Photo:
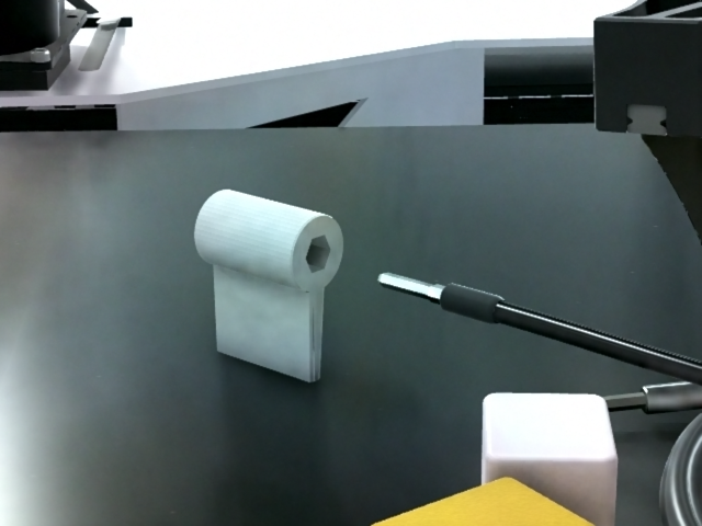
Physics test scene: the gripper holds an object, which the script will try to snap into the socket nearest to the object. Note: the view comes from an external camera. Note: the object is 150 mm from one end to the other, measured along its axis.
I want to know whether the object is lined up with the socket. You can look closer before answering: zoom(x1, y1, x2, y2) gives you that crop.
zoom(260, 160, 490, 390)
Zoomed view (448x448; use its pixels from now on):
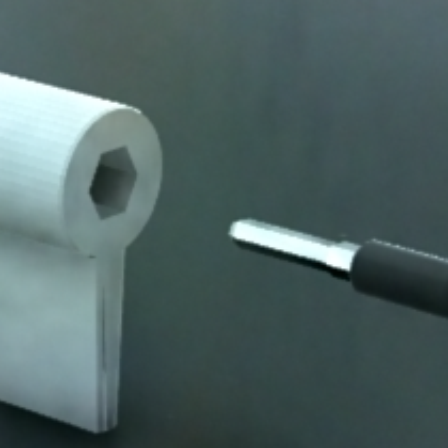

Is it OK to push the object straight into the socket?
Yes. It's lined up and straight, so push it straight in.
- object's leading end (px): [235, 230]
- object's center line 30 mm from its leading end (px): [425, 284]
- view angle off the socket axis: 51.8 degrees
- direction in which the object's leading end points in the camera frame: [-0.77, -0.21, 0.60]
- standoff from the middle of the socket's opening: 21.3 mm
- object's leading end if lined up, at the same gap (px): [238, 217]
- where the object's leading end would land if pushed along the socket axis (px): [110, 196]
